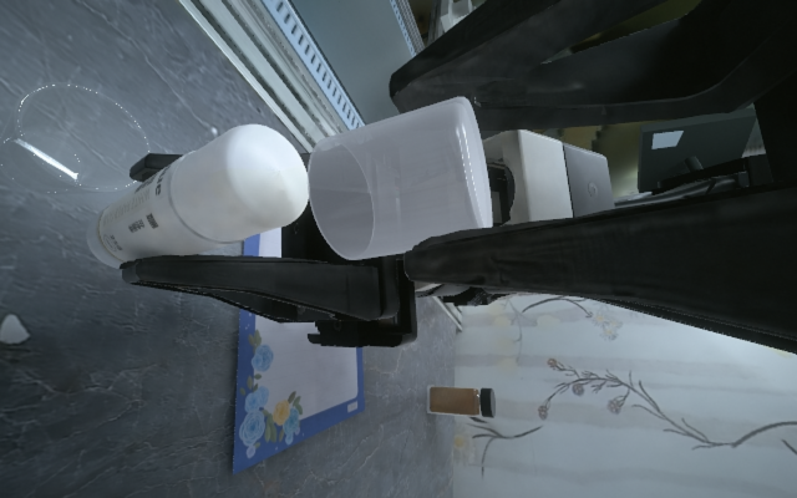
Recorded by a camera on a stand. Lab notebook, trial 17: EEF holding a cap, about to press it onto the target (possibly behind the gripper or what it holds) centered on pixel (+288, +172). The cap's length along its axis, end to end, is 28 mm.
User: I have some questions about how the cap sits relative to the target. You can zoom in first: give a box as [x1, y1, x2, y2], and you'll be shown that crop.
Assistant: [200, 70, 570, 440]
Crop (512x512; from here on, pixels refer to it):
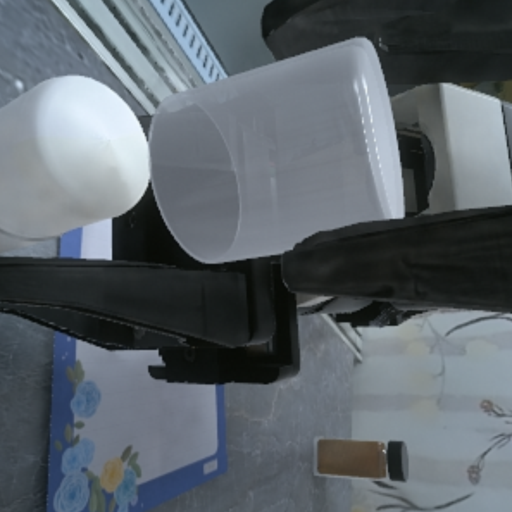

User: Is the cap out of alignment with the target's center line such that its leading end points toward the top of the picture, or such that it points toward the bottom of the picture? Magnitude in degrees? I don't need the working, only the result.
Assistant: 0°

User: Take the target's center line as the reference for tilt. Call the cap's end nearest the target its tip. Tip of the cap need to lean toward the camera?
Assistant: No

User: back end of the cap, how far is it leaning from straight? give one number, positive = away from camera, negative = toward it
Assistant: +2°

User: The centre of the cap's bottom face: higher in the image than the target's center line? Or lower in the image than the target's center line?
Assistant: Lower

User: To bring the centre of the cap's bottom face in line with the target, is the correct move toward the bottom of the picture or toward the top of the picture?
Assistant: Up

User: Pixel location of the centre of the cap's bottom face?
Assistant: (201, 180)

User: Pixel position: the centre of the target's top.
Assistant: (122, 142)

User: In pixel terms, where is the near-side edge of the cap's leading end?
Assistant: (154, 198)

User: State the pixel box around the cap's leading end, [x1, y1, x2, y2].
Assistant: [146, 94, 240, 263]

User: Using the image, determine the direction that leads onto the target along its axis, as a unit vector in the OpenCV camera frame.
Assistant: [-0.91, 0.13, 0.41]

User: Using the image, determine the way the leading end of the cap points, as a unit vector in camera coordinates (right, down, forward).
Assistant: [-0.92, 0.14, 0.38]

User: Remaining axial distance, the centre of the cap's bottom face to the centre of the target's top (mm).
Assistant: 13.8 mm

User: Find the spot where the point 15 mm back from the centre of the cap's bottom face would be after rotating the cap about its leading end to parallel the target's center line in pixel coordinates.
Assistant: (293, 159)

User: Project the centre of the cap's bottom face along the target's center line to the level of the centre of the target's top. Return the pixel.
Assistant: (130, 195)
